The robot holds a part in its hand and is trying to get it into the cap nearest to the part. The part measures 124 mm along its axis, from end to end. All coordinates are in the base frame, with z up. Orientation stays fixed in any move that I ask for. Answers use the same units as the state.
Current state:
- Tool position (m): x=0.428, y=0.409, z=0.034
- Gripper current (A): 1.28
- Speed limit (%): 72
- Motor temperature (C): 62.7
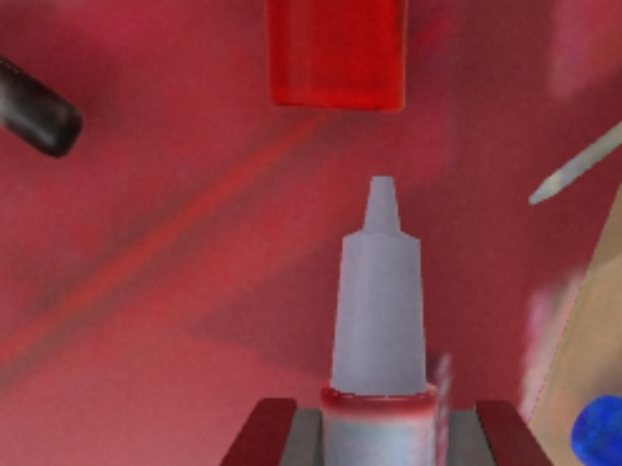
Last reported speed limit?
72%
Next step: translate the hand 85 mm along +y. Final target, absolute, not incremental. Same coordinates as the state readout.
x=0.428, y=0.494, z=0.034
